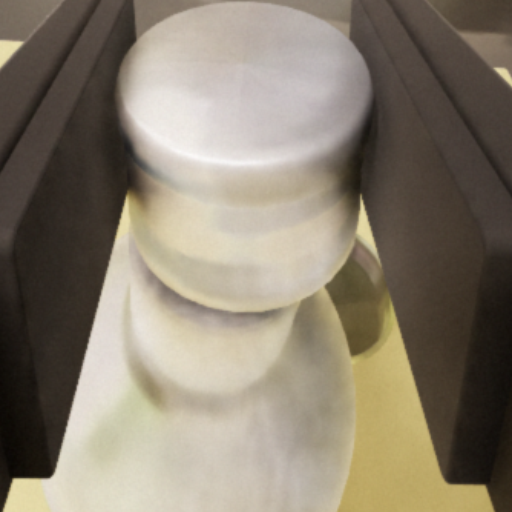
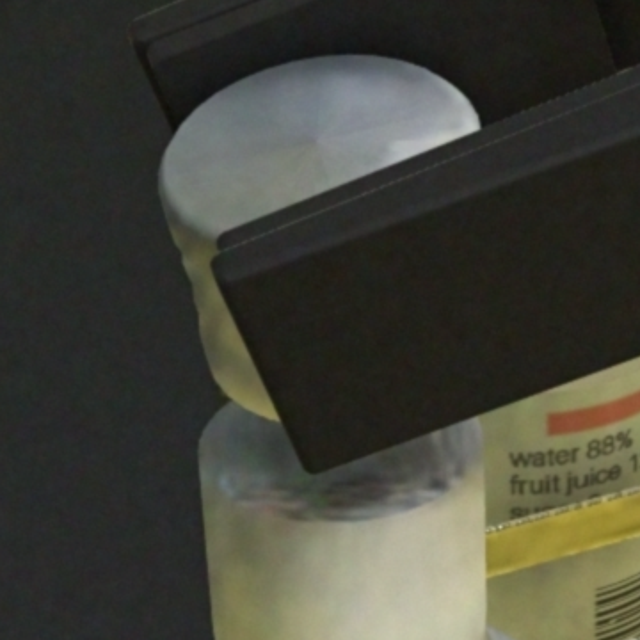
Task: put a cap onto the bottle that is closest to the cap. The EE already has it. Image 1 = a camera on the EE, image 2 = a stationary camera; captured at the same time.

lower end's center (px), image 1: (243, 204)
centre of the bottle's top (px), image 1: (223, 226)
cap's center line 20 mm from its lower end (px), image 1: (243, 80)
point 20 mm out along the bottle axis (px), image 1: (236, 141)
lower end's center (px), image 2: (361, 332)
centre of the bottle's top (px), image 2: (341, 443)
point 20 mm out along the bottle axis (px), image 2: (332, 262)
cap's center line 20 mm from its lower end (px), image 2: (321, 162)
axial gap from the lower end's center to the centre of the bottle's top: 11.0 mm
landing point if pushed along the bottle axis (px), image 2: (366, 429)
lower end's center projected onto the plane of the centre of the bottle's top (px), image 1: (234, 246)
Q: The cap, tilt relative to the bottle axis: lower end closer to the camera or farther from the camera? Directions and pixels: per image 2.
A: farther
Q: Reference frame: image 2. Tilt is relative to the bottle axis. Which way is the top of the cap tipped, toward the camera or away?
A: toward
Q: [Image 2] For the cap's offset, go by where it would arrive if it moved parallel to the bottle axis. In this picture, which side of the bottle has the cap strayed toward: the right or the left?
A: It has strayed toward the right.
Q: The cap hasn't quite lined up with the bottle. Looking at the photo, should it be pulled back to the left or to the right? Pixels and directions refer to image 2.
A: It should be pulled back to the left.
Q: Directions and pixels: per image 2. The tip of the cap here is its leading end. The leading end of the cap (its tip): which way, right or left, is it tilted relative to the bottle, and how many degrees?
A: Right, 8°
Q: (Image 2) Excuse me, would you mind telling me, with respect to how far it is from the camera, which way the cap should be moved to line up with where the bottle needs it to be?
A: Nearer the camera
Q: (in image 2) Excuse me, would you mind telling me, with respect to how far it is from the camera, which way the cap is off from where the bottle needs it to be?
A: Too far from the camera
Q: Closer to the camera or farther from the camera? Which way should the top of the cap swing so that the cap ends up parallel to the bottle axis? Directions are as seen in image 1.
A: closer
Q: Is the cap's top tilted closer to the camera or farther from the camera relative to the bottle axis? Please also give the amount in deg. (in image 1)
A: farther, 9°
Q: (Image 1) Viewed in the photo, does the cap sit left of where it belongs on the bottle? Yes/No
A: No
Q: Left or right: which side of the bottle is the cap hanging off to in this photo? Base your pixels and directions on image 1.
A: right
